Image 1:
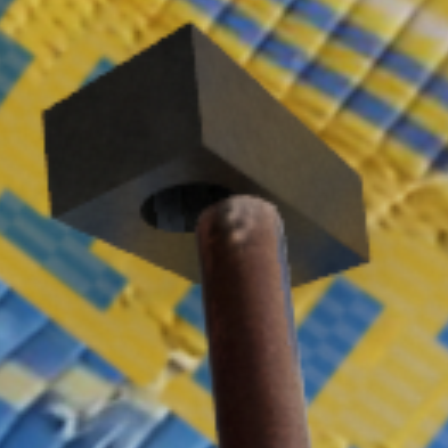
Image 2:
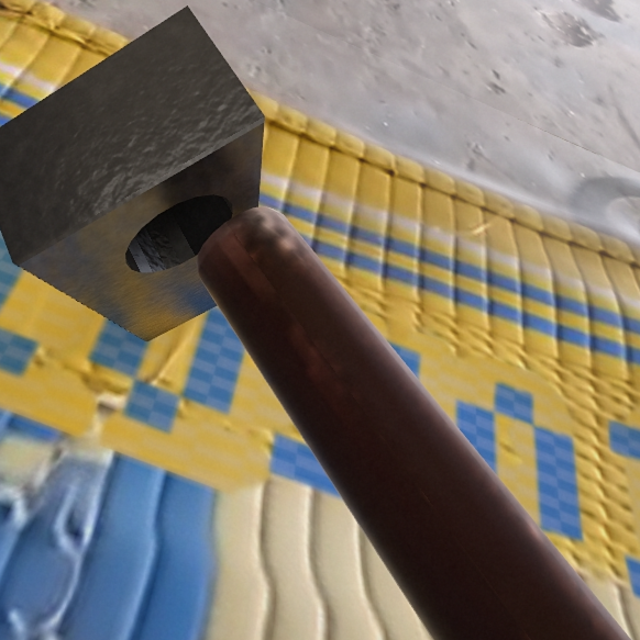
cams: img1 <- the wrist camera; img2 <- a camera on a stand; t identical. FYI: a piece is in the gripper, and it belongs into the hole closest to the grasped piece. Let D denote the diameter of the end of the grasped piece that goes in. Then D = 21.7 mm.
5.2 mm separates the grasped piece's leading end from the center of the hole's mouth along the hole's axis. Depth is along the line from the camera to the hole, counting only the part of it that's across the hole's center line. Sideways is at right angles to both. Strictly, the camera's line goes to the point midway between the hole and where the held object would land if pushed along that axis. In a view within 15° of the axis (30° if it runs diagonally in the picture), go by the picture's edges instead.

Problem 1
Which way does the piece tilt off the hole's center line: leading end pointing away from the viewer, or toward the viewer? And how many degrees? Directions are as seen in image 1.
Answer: 6° away

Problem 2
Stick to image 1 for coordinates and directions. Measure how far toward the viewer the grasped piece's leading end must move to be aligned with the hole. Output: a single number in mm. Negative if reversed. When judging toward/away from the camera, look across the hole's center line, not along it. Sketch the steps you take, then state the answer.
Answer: Image 1: leading end at (237, 220), hole at (191, 209)
Image 2: leading end at (235, 241), hole at (179, 238)
Let g be the gap along the axis, d the offset away from image 1's camera, and s the offset to the right in image 1
s ≈ 11.3 mm
In image 1 it looks 3.5 mm out along the axis: 0.89 g + 0.45 d - 0.01 s = 3.5
In image 2 it looks 10.4 mm across the axis (right is positive): -0.58 d + 0.81 s = 10.4
Solving: g = 5.1 mm, d = -2.2 mm
Answer: -2.2

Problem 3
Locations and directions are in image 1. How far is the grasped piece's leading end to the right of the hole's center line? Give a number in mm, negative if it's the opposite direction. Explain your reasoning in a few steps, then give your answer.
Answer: Leading end at (237, 220), hole at (191, 209)
Gap along the axis ≈ 5.2 mm
Pushed straight in, it lands at (235, 200)
Its miss has a component of 45.1 px to the right
Scale that way ≈ 3.98 px/mm
Offset = 45.1 / 3.98 = 11.3 mm
Answer: 11.3
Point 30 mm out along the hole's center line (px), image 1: (202, 324)
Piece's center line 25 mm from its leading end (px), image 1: (248, 313)
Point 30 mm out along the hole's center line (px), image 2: (245, 360)
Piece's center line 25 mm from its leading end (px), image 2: (302, 334)
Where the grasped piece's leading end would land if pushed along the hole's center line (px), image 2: (224, 223)
